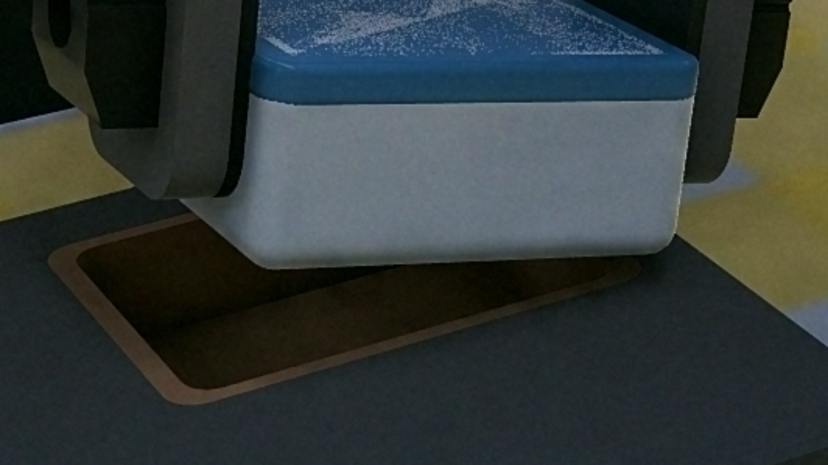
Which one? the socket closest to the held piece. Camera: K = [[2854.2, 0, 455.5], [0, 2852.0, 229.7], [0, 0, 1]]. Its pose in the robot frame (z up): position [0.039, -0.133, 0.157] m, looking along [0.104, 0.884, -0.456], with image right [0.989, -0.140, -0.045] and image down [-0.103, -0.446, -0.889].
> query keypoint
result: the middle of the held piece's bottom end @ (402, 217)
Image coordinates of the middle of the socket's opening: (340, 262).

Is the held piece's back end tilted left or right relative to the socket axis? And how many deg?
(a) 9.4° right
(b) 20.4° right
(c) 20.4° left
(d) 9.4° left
a

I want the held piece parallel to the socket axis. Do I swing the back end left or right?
Left

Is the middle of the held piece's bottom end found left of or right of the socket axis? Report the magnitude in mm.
Right, 6 mm

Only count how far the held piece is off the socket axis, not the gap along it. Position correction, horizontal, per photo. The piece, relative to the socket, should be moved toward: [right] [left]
Left

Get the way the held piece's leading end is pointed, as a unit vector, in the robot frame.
[-0.18, -0.16, -0.97]

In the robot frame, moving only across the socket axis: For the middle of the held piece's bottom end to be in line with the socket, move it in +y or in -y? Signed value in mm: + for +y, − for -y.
4

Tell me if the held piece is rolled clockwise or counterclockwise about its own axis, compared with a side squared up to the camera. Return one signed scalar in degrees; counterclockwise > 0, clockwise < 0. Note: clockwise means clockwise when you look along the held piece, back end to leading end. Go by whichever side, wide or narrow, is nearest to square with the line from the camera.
26.7

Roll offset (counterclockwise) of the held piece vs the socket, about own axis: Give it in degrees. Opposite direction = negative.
-1.7

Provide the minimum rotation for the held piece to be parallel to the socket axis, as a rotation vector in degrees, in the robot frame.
[9, -10, 0]

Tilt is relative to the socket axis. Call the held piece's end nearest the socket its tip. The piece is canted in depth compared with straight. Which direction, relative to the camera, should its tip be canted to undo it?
Away from the camera

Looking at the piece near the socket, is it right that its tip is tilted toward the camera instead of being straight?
Yes

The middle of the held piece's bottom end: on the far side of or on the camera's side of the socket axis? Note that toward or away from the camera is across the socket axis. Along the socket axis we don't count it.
Camera's side
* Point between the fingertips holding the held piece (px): (414, 110)
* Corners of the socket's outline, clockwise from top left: (67, 253), (465, 148), (621, 272), (193, 396)
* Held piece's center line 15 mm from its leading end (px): (420, 60)
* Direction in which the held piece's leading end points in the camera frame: [-0.11, 0.95, 0.29]
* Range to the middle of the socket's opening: 27.1 cm
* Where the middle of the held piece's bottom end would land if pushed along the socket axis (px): (406, 275)
